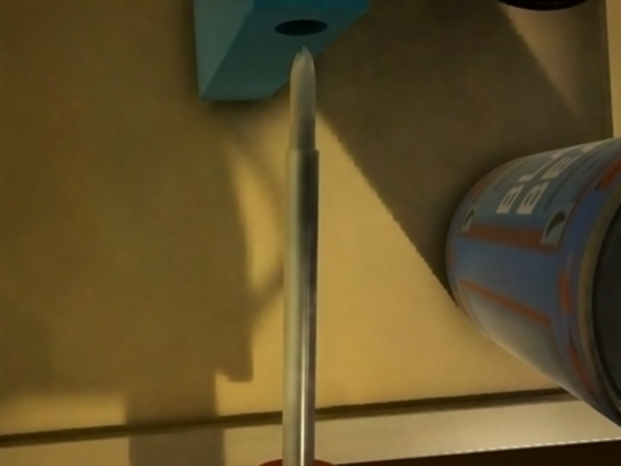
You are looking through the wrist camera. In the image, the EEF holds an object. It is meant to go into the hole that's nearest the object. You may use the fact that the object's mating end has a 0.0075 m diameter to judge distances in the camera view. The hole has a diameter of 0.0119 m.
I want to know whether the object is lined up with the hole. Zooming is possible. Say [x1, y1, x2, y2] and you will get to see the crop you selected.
[160, 0, 400, 240]
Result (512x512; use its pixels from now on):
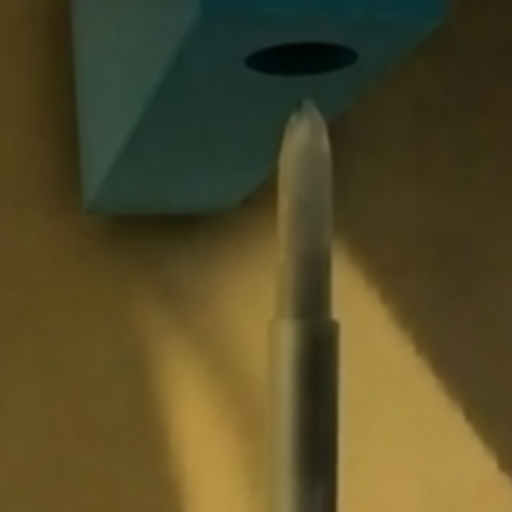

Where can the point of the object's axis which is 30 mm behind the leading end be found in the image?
x=302, y=398

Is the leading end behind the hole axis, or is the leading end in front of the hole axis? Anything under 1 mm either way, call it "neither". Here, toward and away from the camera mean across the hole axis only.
in front

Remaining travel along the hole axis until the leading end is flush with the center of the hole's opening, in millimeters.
5.2 mm

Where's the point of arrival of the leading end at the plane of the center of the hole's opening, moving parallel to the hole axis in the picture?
x=303, y=46

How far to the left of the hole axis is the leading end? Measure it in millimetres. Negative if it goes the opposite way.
-0.2

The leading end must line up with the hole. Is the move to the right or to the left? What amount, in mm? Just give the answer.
left, 0.2 mm

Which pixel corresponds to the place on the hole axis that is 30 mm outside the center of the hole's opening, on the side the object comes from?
x=317, y=349

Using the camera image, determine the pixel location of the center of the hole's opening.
x=301, y=59

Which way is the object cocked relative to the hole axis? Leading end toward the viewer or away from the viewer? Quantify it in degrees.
toward, 4°

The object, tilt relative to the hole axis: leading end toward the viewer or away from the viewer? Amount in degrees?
toward, 4°

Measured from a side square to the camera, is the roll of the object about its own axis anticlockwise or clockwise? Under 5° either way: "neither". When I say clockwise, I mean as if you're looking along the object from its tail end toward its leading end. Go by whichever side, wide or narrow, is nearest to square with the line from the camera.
clockwise

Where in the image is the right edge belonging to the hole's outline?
x=358, y=56

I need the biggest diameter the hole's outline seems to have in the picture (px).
114 px

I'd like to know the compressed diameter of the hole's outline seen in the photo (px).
33 px

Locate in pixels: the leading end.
x=306, y=99

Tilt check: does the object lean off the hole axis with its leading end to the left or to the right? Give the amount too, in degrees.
right, 4°

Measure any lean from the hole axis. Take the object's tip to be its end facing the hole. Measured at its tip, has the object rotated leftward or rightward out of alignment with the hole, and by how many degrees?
Rightward, 4°

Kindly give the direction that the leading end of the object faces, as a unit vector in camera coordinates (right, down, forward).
[0.01, -0.99, -0.11]
